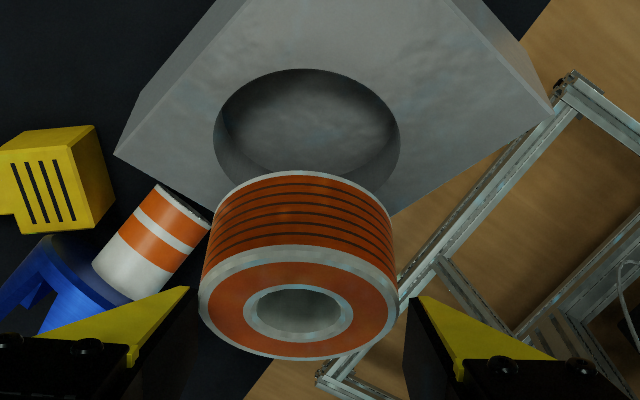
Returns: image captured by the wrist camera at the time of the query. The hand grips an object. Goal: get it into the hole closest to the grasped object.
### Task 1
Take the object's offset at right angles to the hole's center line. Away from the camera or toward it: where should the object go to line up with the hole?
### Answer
Toward it

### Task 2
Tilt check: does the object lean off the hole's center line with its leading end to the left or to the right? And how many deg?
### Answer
0°

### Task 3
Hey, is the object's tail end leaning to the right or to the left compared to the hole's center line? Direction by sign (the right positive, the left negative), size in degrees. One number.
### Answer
0

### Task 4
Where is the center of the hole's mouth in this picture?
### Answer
(306, 149)

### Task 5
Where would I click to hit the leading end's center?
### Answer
(302, 232)

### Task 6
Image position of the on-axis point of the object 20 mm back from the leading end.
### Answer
(298, 302)

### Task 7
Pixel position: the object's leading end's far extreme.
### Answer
(299, 283)

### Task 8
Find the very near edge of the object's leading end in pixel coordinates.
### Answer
(306, 168)

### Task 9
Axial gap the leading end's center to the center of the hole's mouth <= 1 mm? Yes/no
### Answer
No

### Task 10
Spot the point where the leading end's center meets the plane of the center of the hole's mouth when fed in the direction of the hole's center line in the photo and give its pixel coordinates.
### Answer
(305, 180)
